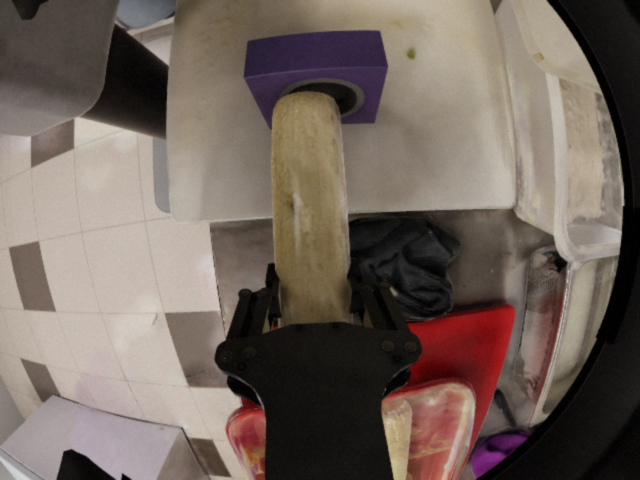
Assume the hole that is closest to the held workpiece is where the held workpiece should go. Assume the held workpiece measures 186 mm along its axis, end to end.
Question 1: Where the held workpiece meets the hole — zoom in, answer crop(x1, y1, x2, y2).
crop(130, 10, 490, 370)
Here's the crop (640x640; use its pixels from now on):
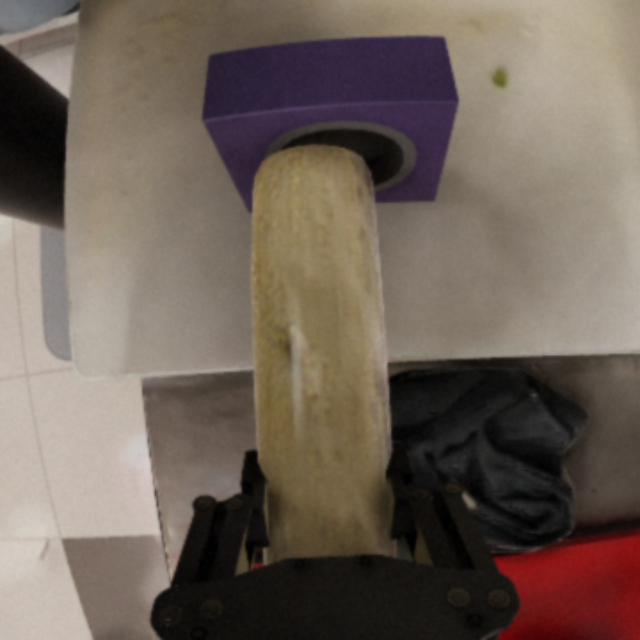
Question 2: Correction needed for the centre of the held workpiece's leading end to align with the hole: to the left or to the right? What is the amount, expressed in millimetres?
right, 11 mm
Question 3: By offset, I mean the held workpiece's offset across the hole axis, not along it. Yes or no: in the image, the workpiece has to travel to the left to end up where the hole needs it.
No
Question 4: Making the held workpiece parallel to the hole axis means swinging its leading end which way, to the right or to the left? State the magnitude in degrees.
0°
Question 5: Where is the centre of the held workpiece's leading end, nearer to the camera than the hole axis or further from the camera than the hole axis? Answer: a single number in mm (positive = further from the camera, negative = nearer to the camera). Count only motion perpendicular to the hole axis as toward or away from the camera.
-1
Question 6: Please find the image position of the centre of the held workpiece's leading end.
(312, 165)
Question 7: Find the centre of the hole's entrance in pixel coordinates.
(340, 162)
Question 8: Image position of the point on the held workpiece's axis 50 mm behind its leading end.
(317, 281)
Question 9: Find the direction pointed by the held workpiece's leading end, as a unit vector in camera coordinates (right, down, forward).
[-0.05, -0.99, 0.09]
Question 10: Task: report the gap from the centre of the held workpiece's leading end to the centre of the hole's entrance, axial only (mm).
1 mm
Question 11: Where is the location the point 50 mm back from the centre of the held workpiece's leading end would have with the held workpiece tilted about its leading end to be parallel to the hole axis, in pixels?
(316, 281)
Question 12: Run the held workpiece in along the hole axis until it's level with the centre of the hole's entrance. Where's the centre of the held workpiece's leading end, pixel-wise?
(312, 162)
